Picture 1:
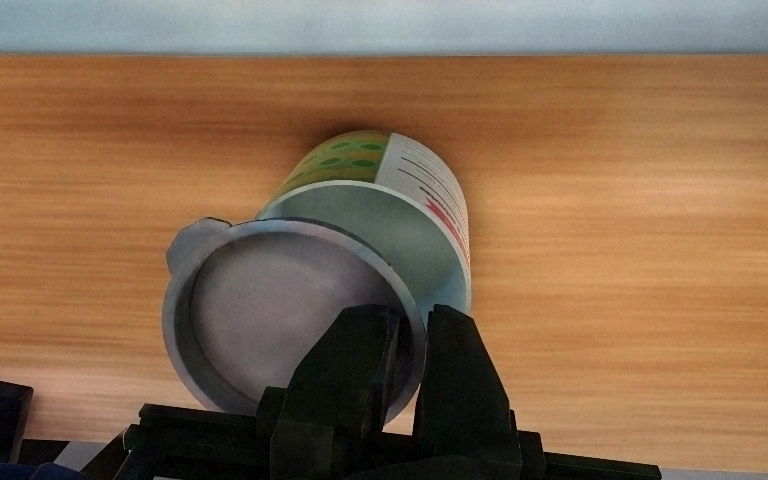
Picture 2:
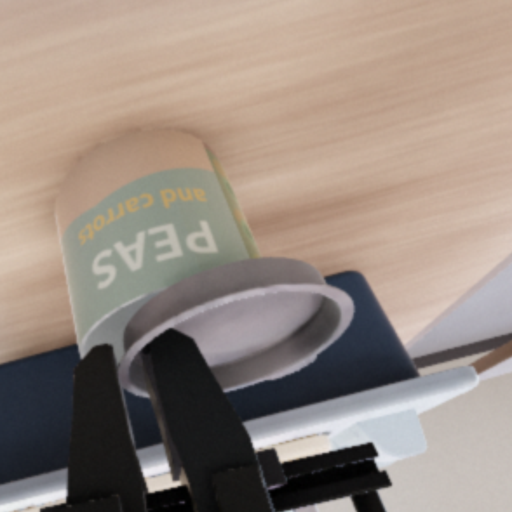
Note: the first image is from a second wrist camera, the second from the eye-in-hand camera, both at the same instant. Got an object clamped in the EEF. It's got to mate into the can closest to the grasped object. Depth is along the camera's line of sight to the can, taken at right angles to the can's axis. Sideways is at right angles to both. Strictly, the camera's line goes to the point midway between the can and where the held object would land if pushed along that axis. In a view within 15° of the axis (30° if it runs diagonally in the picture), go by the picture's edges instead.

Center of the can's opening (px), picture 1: (349, 296)
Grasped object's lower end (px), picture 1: (301, 321)
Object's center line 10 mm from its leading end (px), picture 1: (293, 342)
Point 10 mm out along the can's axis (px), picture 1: (343, 315)
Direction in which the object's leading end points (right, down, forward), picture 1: [0.09, -0.42, 0.90]
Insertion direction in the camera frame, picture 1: [0.10, -0.38, 0.92]
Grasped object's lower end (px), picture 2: (221, 323)
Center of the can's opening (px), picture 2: (180, 336)
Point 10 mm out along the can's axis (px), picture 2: (188, 365)
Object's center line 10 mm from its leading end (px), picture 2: (232, 353)
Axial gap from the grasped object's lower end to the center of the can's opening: 2.3 mm
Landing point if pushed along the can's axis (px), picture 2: (219, 316)
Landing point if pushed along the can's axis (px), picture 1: (303, 316)

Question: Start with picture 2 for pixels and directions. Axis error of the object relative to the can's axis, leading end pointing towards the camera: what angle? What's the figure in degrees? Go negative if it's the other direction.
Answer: -2.4

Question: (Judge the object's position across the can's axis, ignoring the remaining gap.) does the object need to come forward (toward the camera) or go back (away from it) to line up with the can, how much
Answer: back, 5.0 mm

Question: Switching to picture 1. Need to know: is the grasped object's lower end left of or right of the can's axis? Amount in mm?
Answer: Left, 9.2 mm

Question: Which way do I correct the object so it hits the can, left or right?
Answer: right
